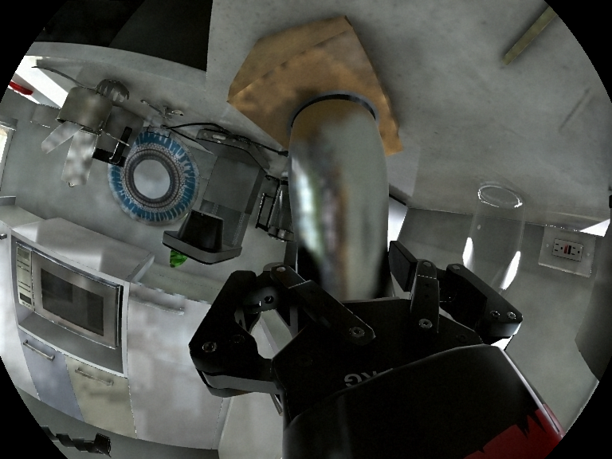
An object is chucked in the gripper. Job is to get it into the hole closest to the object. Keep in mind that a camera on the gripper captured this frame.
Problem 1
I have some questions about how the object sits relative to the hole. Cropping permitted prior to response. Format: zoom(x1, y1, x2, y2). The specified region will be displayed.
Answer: zoom(190, 30, 570, 410)
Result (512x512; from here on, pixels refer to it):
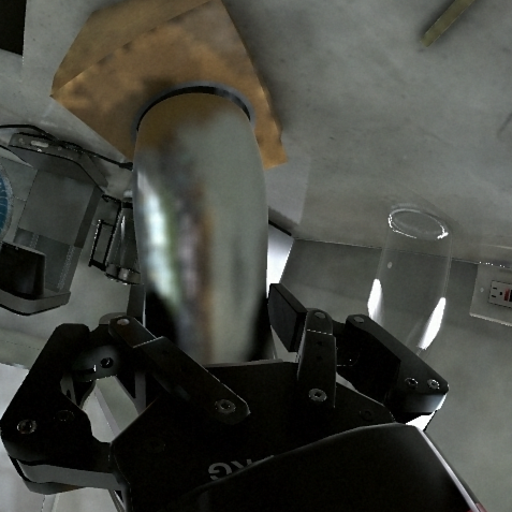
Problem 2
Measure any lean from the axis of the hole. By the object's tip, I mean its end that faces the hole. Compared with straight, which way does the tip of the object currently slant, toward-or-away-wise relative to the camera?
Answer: Toward the camera
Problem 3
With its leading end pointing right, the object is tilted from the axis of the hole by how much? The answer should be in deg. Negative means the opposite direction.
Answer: 7
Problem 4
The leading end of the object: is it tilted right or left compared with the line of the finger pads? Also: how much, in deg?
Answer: Right, 1°
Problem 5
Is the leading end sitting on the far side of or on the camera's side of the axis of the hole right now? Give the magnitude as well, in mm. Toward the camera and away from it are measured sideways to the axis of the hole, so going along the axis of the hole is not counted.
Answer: Camera's side, 8 mm
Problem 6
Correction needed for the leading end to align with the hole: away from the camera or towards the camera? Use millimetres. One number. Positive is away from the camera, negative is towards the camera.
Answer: 8
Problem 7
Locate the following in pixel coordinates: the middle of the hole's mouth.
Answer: (194, 131)
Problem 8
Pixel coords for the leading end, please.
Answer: (194, 130)
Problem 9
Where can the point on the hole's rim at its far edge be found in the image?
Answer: (202, 164)
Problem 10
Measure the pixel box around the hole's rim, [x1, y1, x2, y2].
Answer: [136, 86, 250, 166]
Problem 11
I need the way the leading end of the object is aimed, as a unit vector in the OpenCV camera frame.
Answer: [0.00, -0.97, 0.25]
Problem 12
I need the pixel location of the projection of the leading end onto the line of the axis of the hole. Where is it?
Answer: (196, 137)
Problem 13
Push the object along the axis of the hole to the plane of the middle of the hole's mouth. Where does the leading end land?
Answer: (193, 123)
